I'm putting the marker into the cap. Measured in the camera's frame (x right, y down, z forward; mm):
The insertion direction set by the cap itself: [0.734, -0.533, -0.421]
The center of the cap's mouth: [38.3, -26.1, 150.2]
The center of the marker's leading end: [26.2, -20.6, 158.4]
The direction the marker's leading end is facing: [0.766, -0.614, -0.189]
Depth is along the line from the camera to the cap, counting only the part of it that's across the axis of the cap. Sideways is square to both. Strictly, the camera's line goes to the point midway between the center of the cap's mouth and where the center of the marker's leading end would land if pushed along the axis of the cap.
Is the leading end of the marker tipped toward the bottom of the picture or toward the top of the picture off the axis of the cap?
up

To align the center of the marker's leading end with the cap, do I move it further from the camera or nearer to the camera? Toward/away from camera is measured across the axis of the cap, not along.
nearer

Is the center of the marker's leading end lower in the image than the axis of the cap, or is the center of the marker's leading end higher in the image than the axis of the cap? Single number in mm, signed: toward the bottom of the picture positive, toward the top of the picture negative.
-2.6

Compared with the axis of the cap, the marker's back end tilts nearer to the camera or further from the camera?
nearer
